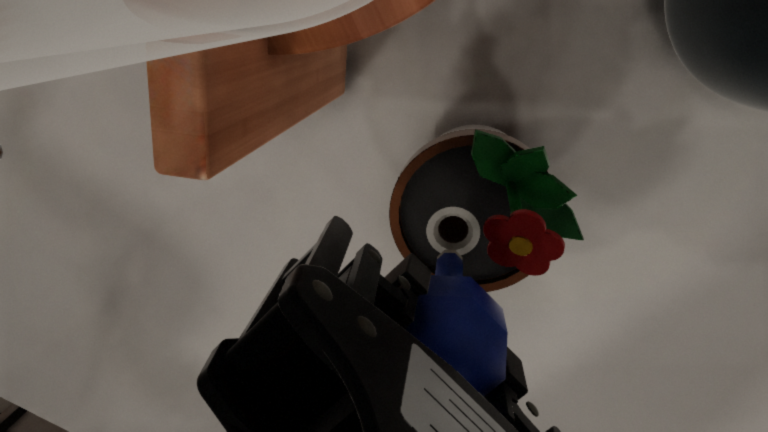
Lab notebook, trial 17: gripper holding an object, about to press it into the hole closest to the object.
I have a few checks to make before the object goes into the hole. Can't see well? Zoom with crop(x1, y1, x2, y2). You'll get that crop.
crop(370, 160, 530, 320)
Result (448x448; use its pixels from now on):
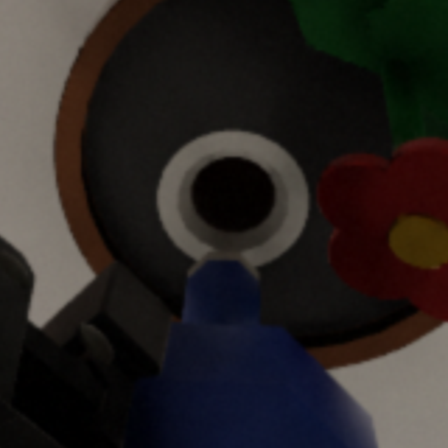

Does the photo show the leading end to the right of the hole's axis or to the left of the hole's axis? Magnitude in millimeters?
left, 0.3 mm

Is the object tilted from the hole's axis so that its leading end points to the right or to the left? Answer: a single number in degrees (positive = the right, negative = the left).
-1

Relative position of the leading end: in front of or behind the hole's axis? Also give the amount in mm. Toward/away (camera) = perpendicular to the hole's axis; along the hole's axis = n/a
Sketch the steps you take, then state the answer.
Leading end at (223, 278), hole at (232, 201)
Gap along the axis ≈ 6.2 mm
Pushed straight in, it lands at (225, 260)
Its miss has a component of 60.1 px away from the viewer
Scale that way ≈ 6.2 px/mm
Offset = 60.1 / 6.2 = 9.7 mm
=> behind, 9.7 mm

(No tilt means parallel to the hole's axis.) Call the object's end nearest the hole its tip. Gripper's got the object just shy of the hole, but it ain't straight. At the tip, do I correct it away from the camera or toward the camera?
Toward

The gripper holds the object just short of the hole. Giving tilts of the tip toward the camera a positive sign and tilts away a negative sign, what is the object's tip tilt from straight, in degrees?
-8°
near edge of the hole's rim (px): (236, 153)
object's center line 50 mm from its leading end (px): (216, 411)
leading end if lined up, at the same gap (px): (231, 218)
